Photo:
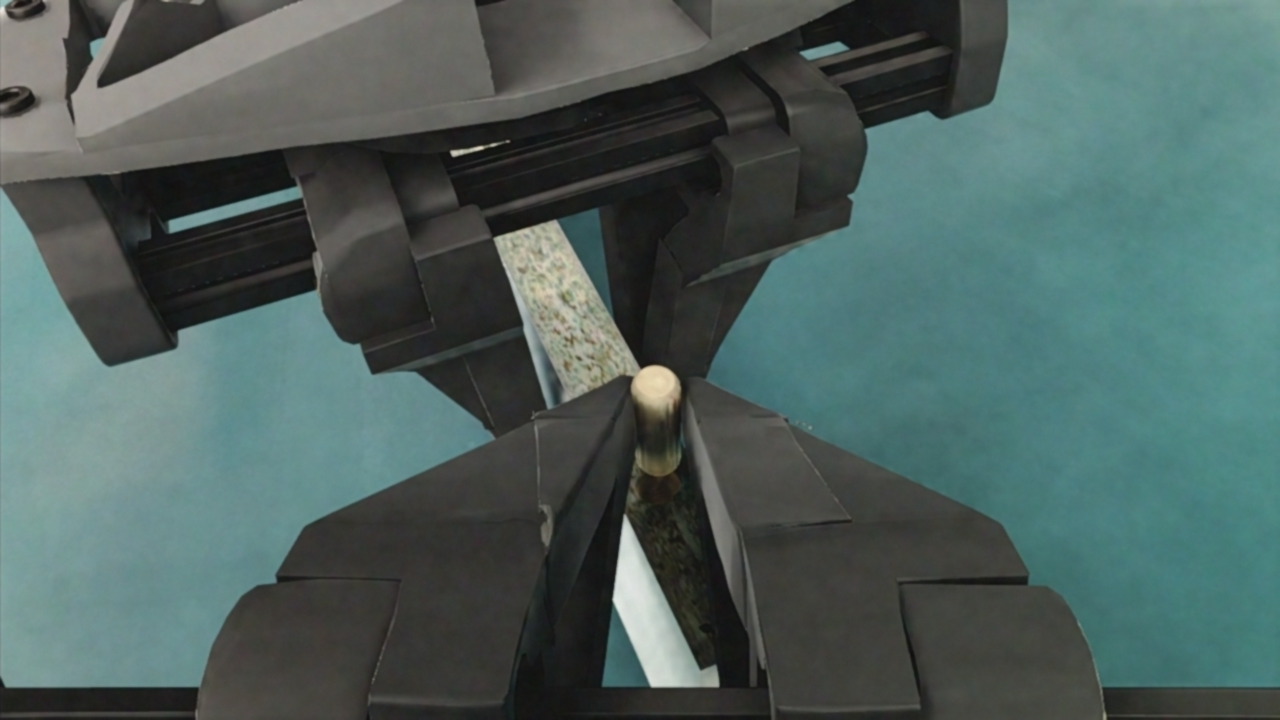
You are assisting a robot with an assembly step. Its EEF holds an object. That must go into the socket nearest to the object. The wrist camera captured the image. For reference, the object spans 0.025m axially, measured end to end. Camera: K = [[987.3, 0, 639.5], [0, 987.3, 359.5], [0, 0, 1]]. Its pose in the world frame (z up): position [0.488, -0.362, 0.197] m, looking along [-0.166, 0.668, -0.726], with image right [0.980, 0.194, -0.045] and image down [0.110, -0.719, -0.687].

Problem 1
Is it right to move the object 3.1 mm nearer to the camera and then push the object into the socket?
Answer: Not yet. Swing the object's back end 5.8 degrees further from the camera, pivoting on its lower end. Then make that move, and slide it straight in.

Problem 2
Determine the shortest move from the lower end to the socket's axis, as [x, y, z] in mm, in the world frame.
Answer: [0.6, -3.1, 0.0]

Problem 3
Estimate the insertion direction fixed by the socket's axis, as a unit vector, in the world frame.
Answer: [0.00, 0.00, -1.00]

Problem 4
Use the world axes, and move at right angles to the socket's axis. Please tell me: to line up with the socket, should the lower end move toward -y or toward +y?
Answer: -y

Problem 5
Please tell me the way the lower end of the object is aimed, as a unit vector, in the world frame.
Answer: [-0.03, 0.10, -0.99]
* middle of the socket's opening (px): (658, 485)
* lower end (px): (658, 462)
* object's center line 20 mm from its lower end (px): (656, 397)
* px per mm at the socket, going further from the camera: 4.6
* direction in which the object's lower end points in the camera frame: [0.03, 0.61, 0.79]
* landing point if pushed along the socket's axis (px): (658, 471)
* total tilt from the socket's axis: 5.8 degrees
